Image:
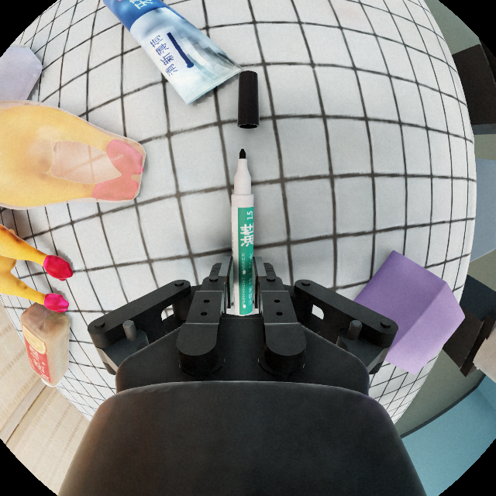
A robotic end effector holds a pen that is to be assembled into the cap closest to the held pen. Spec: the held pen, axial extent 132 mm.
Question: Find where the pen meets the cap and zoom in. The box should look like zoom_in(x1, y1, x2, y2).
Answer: zoom_in(190, 90, 290, 190)
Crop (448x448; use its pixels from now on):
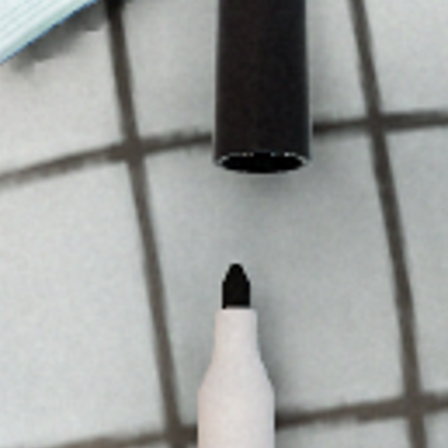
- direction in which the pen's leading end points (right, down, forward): [0.00, -0.96, -0.29]
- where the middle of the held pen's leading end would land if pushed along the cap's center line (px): [235, 164]
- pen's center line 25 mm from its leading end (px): [236, 426]
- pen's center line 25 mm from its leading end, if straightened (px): [237, 426]
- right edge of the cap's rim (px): [302, 163]
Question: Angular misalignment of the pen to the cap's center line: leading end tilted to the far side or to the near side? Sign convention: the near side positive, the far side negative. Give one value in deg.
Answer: -1
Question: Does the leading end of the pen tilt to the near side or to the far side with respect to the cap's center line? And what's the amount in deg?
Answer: far side, 1°
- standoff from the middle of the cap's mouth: 16.1 mm
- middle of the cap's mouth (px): [262, 163]
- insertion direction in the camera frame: [0.00, -0.95, -0.31]
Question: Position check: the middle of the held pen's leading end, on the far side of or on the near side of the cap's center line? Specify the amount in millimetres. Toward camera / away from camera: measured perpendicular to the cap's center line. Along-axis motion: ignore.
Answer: Hard to tell from this view: somewhere between 4.0 mm to the near side and 6.0 mm to the far side. I'd look again from closer, or from another side.
